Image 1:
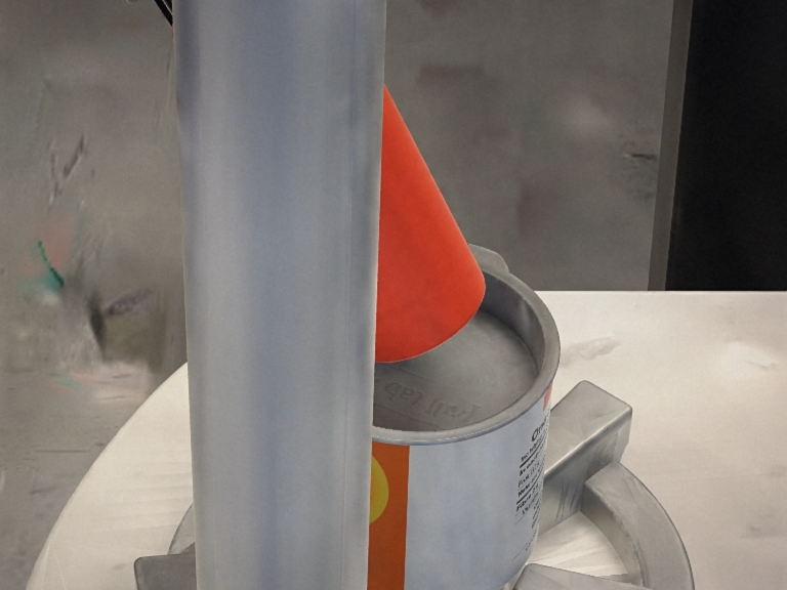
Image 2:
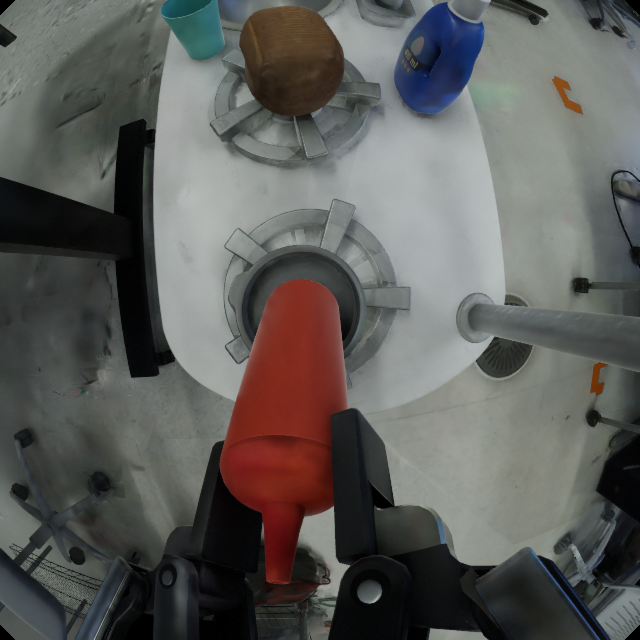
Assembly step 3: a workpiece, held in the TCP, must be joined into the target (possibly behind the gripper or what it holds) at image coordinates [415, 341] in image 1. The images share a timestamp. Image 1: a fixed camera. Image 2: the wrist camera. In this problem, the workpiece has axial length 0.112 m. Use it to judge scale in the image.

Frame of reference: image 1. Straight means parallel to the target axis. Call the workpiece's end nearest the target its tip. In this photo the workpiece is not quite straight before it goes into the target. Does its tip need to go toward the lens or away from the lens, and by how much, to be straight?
Away from the lens, 5°
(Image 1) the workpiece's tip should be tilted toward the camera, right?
no
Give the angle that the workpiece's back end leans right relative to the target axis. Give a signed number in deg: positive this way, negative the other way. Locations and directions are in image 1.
-25
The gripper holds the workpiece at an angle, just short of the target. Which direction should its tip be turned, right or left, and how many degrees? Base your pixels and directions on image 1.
Left, 25 degrees
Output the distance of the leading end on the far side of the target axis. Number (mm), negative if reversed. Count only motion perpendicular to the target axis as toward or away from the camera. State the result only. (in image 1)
-0.6
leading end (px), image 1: (417, 314)
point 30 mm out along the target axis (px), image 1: (417, 237)
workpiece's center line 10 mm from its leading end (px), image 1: (399, 280)
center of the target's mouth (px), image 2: (301, 310)
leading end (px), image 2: (302, 311)
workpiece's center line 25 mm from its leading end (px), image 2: (298, 342)
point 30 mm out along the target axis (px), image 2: (300, 316)
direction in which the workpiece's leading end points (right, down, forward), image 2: [0.00, -0.53, 0.85]
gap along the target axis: 8.5 mm
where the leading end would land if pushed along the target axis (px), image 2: (302, 310)
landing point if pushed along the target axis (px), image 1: (417, 342)
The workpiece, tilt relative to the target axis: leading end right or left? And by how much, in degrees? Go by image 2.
3 degrees right
